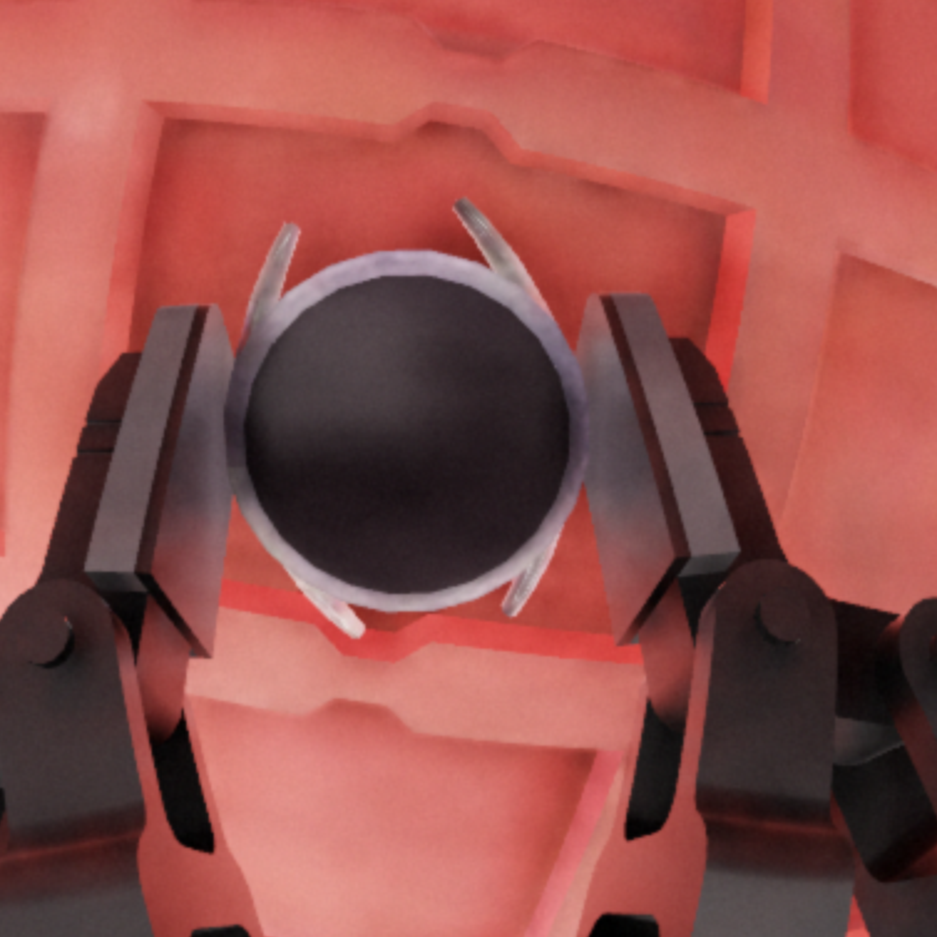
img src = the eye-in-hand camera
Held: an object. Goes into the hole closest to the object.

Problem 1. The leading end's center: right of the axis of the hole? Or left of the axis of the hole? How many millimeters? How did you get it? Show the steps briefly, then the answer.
Leading end at [406, 426], hole at [413, 394]
Gap along the axis ≈ 1.8 mm
Pushed straight in, it lands at [405, 423]
Its miss has a component of 7.8 px left
Scale that way ≈ 7.28 px/mm
Offset = 7.8 / 7.28 = 1.1 mm
Answer: left, 1.1 mm
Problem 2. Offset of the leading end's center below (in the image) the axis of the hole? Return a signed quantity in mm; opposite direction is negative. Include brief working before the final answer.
Leading end at [406, 426], hole at [413, 394]
Gap along the axis ≈ 1.8 mm
Pushed straight in, it lands at [405, 423]
Its miss has a component of 29.3 px down in the image
Scale that way ≈ 7.2 px/mm
Offset = 29.3 / 7.2 = 4.1 mm
Answer: 4.1
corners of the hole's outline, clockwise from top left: [146, 70], [762, 180], [647, 688], [85, 601]
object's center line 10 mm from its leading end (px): [407, 440]
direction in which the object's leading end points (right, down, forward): [-0.01, -0.19, 0.98]
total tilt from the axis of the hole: 1 degree
